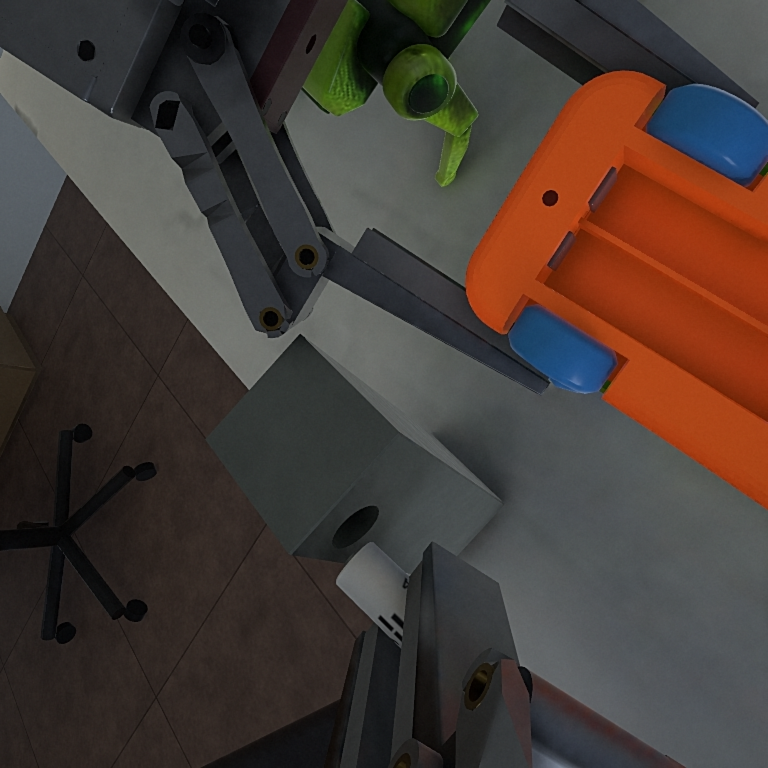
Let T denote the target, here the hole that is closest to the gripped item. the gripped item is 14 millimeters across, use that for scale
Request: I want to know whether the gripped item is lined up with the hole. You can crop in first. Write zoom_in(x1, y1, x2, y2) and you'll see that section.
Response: zoom_in(250, 470, 420, 640)
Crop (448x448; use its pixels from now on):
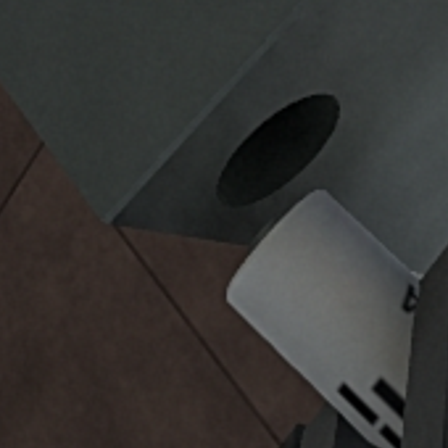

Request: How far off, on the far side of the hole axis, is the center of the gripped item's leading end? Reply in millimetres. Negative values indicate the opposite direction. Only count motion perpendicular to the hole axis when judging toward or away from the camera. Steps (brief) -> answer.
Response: Leading end at (263, 232), hole at (279, 150)
Gap along the axis ≈ 3.6 mm
Pushed straight in, it lands at (242, 206)
Its miss has a component of 17.5 px away from the camera
Scale that way ≈ 4.04 px/mm
Offset = 17.5 / 4.04 = 4.3 mm
Answer: +4.3

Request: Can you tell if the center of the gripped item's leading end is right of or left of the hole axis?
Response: Left

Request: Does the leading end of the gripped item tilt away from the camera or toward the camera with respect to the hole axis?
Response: Toward

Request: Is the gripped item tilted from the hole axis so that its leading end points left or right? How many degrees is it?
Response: 7° left

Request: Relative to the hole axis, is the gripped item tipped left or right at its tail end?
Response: Right

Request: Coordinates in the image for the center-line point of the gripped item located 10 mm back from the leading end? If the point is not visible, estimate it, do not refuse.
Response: (338, 304)

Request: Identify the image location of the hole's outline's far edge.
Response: (297, 175)

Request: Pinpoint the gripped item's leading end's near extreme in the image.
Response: (258, 223)

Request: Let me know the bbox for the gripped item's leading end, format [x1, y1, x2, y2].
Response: [215, 180, 310, 285]

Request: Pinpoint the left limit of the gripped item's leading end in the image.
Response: (216, 285)

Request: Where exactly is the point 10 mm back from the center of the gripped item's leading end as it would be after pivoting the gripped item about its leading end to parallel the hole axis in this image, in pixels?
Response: (325, 309)
